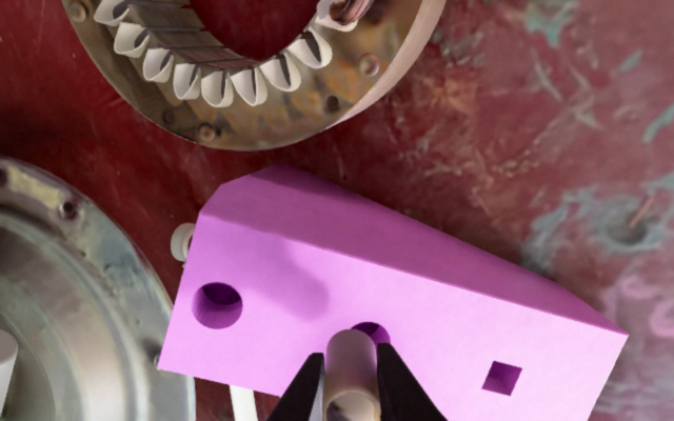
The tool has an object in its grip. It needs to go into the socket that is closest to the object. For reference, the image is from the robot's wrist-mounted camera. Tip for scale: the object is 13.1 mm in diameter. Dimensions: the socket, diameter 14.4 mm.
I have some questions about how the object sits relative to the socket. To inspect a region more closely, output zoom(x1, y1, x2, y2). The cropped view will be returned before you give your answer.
zoom(210, 201, 430, 421)
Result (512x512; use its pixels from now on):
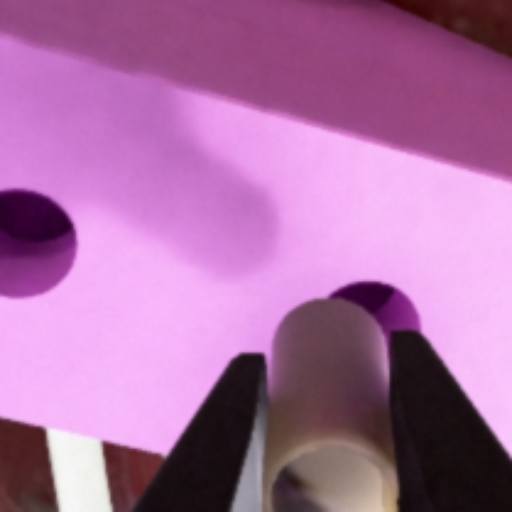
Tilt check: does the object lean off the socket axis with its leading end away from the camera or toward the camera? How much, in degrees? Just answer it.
Away, 2°
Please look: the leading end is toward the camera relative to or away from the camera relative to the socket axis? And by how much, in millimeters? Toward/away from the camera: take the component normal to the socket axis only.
Toward, 7.1 mm
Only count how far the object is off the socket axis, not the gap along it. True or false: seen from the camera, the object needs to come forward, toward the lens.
False
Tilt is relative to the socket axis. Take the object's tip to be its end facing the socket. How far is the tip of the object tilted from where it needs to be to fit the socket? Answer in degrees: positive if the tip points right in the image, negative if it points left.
+6°
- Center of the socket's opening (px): [365, 332]
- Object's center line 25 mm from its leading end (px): [329, 488]
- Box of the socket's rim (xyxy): [309, 281, 421, 383]
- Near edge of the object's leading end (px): [315, 297]
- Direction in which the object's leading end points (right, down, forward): [0.02, -0.23, 0.97]
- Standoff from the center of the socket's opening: 13.4 mm
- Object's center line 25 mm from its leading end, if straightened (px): [360, 489]
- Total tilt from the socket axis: 7°
